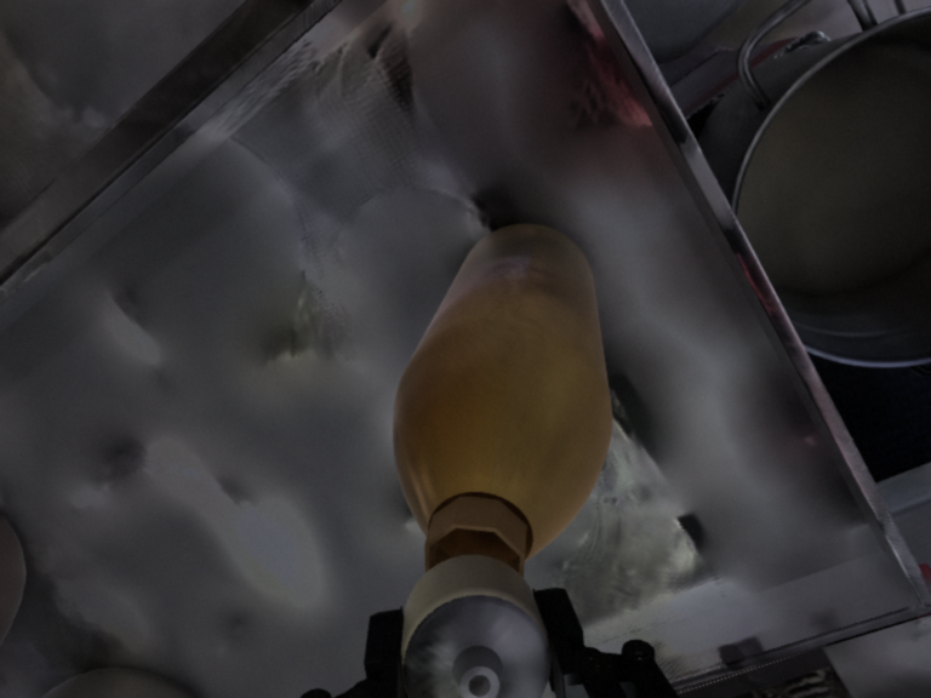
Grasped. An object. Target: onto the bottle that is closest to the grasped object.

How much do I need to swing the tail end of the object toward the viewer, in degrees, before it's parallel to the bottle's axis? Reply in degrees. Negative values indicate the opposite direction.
-22
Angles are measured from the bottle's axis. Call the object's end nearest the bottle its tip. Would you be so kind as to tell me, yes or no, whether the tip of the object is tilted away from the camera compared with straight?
Yes
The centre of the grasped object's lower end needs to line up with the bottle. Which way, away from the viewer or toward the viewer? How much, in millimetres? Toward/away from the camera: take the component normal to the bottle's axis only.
Toward, 5.7 mm
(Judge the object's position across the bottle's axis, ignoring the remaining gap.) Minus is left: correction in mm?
-1.6 mm
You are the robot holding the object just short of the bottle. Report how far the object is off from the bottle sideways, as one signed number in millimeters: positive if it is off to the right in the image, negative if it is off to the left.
+1.6 mm
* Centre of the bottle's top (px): (474, 566)
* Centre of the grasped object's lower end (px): (470, 618)
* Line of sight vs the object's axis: 26°
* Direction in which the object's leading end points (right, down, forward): [-0.05, -0.03, 1.00]
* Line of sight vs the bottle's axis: 43°
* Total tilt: 24°
